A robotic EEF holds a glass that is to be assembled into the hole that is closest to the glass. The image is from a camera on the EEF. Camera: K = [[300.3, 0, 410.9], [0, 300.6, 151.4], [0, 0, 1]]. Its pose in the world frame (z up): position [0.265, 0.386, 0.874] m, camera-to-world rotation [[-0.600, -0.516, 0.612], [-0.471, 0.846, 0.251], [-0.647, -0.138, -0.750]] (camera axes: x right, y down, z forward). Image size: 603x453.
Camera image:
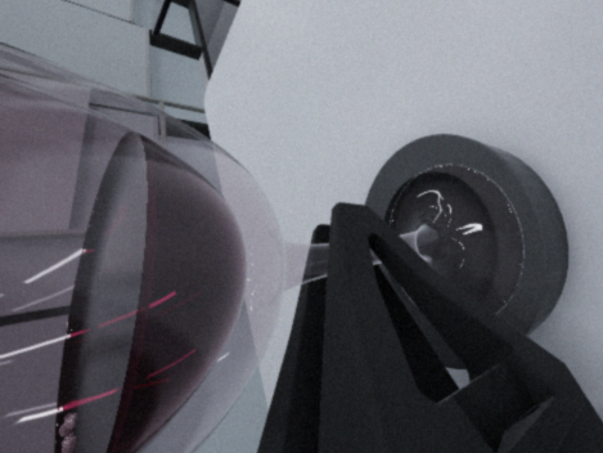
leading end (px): (447, 239)
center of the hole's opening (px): (431, 241)
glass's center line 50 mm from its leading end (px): (376, 250)
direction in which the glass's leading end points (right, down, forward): [0.60, 0.15, 0.78]
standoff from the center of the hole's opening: 6 mm
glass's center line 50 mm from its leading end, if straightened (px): (370, 250)
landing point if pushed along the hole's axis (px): (454, 238)
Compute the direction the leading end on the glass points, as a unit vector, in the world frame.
[0.04, 0.04, -1.00]
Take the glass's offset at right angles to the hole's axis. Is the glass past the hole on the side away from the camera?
No
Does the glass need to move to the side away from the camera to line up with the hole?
Yes
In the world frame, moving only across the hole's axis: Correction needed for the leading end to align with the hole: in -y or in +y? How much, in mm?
+y, 11 mm
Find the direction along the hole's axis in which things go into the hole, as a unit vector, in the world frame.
[0.00, 0.00, -1.00]
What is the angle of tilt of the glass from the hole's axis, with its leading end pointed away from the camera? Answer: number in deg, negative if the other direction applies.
3
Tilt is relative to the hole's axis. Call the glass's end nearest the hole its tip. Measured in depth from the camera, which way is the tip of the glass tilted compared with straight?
Away from the camera
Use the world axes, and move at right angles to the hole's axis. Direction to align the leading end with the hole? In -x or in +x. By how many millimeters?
+x, 10 mm
